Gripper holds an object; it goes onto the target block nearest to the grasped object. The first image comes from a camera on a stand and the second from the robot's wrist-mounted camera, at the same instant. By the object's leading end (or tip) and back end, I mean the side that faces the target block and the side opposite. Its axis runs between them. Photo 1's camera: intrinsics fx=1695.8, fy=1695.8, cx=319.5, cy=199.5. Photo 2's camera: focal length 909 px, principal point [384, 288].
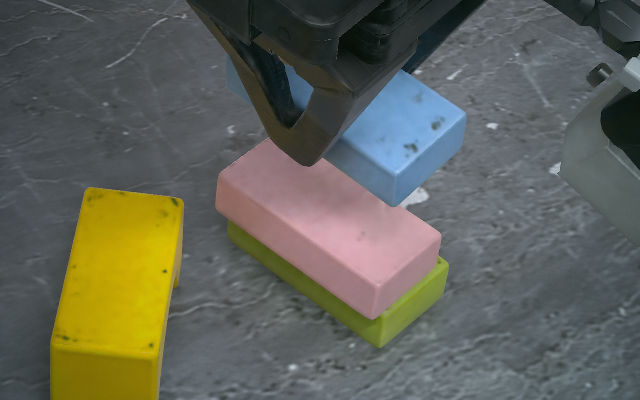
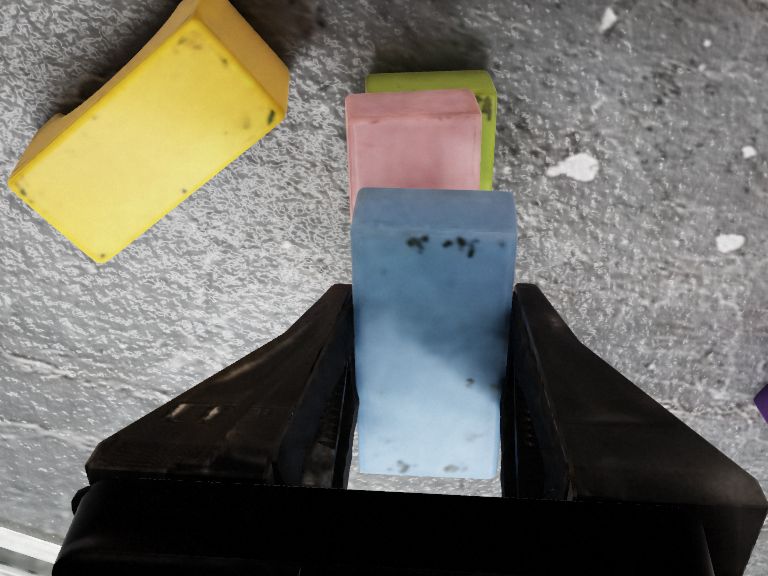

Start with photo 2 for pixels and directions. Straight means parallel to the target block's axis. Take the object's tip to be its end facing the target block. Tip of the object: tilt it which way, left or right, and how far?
9° to the left
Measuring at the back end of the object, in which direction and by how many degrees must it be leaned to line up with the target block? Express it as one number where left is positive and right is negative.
-9°
